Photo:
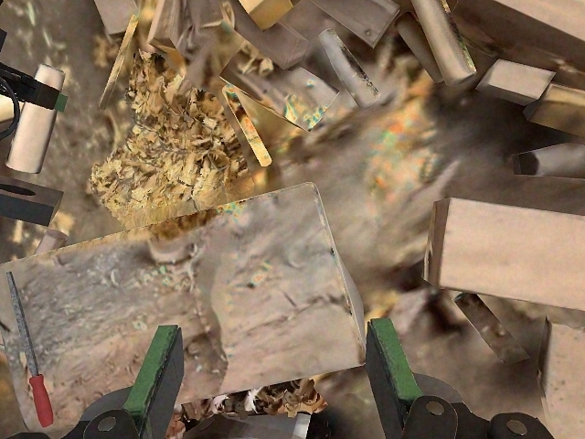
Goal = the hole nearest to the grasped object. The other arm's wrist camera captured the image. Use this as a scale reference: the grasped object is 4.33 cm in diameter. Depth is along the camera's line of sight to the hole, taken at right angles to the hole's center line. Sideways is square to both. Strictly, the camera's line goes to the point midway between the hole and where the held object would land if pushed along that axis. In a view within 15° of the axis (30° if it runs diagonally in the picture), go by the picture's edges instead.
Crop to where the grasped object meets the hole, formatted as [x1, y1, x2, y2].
[0, 70, 180, 250]
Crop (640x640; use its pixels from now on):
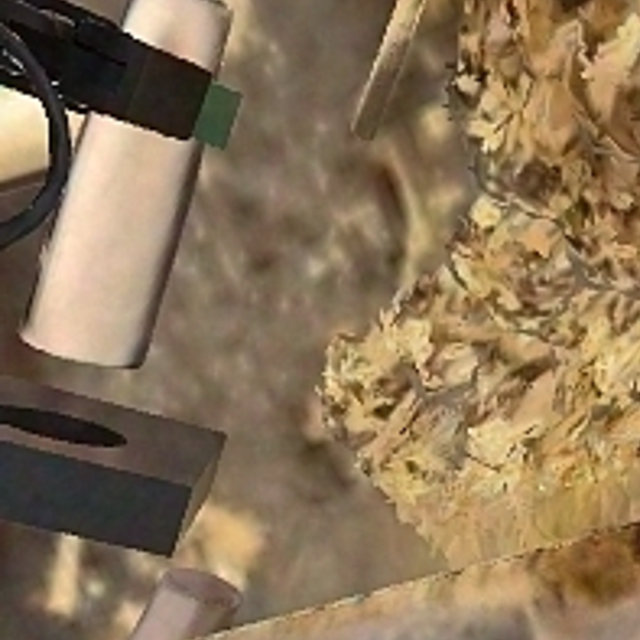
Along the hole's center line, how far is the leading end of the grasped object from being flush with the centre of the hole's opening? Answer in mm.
32.5 mm
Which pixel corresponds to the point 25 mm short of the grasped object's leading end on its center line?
(98, 292)
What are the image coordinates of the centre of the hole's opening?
(58, 426)
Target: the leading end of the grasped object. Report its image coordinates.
(81, 350)
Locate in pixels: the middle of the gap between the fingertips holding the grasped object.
(177, 98)
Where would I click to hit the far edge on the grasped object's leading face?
(85, 339)
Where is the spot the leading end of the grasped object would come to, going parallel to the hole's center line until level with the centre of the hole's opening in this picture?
(60, 426)
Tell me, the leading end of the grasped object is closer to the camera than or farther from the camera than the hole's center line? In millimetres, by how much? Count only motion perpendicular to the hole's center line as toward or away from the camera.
Unclear from this view: probably between 9.0 mm closer and 15.0 mm farther. I'd look again from closer, or from another side.
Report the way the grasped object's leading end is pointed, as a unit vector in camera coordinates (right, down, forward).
[-0.37, 0.92, 0.13]
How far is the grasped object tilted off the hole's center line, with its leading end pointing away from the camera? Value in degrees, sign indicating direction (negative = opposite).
+2.5
